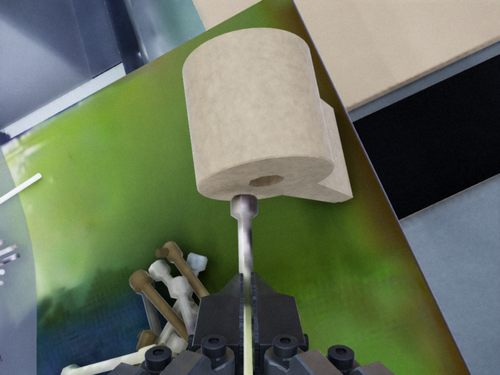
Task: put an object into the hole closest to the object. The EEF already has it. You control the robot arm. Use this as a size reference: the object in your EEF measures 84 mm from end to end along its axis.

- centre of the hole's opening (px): (266, 181)
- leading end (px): (243, 196)
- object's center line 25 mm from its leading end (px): (245, 260)
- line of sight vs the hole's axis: 73.8°
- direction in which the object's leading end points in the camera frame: [-0.03, -0.96, 0.27]
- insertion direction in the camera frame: [-0.15, -0.95, 0.27]
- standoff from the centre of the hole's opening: 5.6 mm
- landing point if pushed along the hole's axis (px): (241, 183)
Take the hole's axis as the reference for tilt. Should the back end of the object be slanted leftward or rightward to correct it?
It should be slanted rightward.
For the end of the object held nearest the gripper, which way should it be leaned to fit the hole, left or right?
right
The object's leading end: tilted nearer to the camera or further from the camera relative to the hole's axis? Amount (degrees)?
0.0°
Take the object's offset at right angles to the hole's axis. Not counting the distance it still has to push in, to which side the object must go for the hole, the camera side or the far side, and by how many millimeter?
To the far side, 2.5 mm.
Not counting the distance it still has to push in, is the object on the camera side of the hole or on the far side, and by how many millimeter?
On the camera side, 2.5 mm.
